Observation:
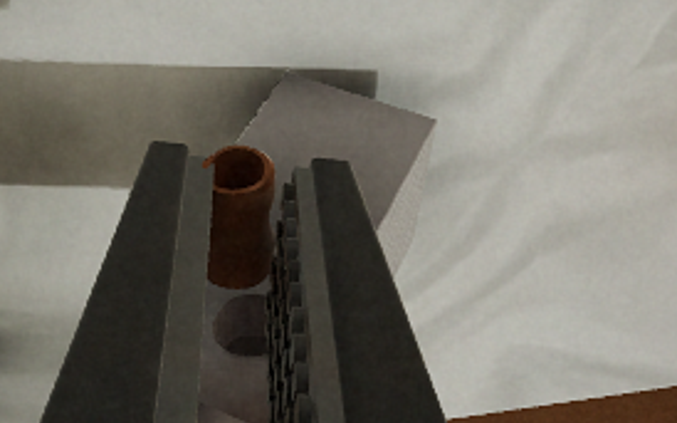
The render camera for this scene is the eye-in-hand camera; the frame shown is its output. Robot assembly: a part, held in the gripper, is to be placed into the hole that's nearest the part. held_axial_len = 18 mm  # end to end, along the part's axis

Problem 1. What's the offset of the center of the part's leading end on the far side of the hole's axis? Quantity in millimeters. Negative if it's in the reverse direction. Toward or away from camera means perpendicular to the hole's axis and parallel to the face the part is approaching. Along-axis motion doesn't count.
-2

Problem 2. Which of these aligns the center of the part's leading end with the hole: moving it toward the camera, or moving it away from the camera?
Away

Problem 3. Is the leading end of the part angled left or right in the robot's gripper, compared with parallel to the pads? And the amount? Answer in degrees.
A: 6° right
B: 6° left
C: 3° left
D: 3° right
A

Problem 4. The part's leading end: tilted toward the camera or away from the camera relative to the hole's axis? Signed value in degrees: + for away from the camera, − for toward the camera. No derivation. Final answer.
-1
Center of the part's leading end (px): [239, 267]
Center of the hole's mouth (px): [252, 324]
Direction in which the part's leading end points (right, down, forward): [0.04, 0.65, 0.76]
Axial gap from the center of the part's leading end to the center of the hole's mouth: 15 mm
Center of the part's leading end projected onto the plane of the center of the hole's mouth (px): [240, 336]
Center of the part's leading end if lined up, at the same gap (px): [252, 255]
